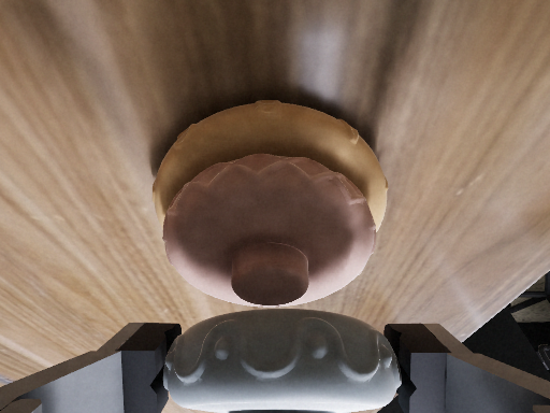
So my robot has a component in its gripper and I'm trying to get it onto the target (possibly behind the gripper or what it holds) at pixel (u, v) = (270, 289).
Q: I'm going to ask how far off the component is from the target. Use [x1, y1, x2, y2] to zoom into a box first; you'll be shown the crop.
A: [130, 103, 440, 413]
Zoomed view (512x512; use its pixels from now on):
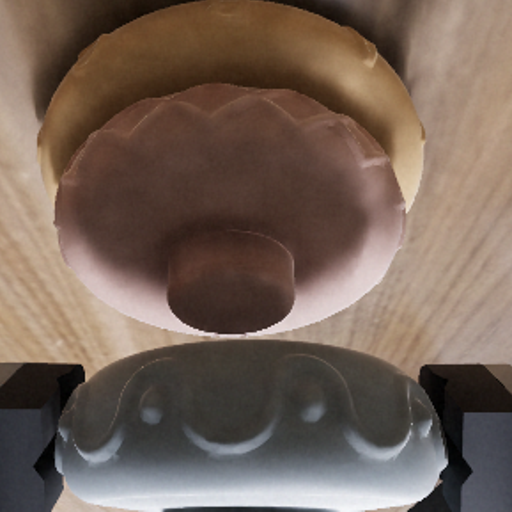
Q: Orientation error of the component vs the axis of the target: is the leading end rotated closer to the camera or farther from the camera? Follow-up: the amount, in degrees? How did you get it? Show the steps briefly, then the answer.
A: If it were straight, the component would be seen about 69° from end-on
It's seen about 76° from end-on
Its back end leans 76 - 69 = 7° farther from the camera, so its leading end points closer to the camera
Answer: Closer, 7 degrees
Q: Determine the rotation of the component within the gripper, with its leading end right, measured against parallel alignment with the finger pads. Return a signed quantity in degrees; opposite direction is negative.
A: -1
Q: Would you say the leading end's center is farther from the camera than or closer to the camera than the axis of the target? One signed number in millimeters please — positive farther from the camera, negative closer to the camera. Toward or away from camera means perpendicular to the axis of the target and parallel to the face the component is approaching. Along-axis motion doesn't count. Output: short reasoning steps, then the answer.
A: Leading end at (249, 385), target at (231, 307)
Gap along the axis ≈ 14.4 mm
Pushed straight on, it lands at (247, 311)
Its miss has a component of 4.8 px farther from the camera
Scale that way ≈ 2.53 px/mm
Offset = 4.8 / 2.53 = 1.9 mm
Answer: 1.9
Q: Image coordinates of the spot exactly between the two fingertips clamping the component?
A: (250, 396)
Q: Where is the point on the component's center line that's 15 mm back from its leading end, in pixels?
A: (250, 487)
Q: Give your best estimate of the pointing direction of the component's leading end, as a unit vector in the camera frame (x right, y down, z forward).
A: [0.00, -0.78, 0.63]
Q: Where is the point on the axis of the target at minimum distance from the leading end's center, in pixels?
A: (231, 381)
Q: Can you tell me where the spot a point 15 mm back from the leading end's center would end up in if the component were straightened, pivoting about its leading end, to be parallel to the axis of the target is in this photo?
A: (251, 485)
